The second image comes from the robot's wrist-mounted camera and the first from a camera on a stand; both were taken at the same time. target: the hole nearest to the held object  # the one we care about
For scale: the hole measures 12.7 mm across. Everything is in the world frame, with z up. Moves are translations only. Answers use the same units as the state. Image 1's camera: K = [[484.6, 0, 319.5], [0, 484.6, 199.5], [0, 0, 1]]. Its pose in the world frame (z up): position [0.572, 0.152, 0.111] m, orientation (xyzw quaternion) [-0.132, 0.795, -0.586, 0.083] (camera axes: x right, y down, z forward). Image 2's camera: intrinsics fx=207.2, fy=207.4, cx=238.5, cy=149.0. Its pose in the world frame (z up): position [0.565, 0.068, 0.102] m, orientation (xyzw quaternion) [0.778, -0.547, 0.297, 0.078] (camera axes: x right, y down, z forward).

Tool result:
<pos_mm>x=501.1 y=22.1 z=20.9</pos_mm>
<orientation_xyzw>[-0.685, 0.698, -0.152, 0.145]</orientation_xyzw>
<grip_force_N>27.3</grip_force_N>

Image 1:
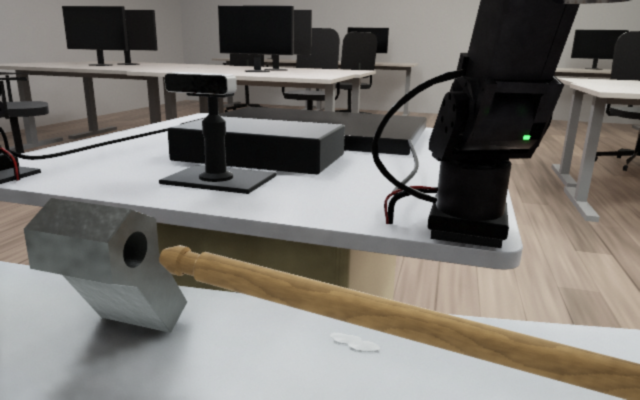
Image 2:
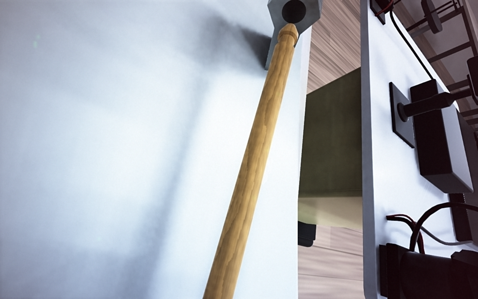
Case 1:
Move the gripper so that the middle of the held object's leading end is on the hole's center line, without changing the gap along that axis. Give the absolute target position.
x=501.1 y=22.6 z=21.9
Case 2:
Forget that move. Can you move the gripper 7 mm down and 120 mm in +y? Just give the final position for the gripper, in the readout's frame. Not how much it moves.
x=501.1 y=142.1 z=13.9
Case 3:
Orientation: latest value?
[-0.685, 0.698, -0.152, 0.145]
